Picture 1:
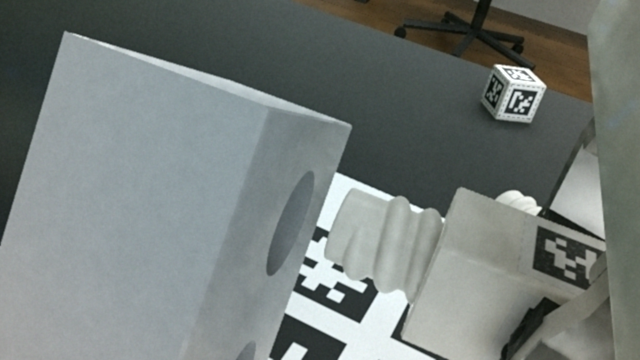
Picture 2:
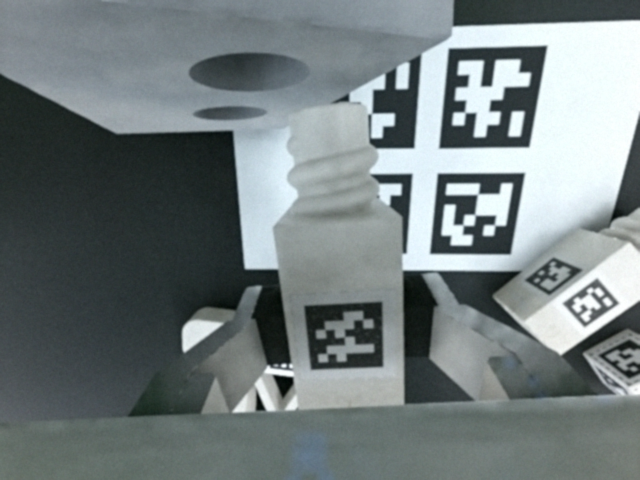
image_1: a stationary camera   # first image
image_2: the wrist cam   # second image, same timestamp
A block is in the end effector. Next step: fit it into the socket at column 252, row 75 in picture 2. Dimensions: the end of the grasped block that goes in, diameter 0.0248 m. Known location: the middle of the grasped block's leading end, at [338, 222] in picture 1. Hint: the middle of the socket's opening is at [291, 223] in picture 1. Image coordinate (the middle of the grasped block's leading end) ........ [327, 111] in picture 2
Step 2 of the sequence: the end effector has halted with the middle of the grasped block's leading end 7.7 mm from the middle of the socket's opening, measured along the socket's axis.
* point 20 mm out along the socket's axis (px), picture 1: [370, 255]
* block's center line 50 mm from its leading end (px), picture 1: [524, 298]
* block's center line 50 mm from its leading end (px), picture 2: [341, 289]
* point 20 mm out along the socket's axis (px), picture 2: [263, 166]
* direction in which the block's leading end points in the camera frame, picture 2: [-0.09, -0.96, -0.27]
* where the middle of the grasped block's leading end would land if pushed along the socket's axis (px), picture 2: [325, 77]
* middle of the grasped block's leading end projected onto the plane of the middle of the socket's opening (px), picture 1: [311, 211]

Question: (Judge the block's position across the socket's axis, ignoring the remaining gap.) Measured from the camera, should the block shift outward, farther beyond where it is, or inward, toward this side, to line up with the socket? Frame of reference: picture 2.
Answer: Inward

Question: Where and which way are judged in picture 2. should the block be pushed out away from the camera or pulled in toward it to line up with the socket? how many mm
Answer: pulled in toward the camera, 5 mm

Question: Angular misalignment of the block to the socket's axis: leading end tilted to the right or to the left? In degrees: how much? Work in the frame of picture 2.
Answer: left, 1°

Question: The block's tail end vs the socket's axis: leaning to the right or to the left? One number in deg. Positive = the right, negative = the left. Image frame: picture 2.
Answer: 1

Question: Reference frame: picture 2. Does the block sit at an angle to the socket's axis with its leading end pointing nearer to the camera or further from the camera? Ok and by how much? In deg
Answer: nearer, 1°

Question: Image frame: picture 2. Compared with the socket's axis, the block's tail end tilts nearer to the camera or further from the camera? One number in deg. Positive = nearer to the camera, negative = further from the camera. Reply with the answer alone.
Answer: -1

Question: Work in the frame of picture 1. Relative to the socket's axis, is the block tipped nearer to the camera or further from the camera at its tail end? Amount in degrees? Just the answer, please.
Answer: further, 1°
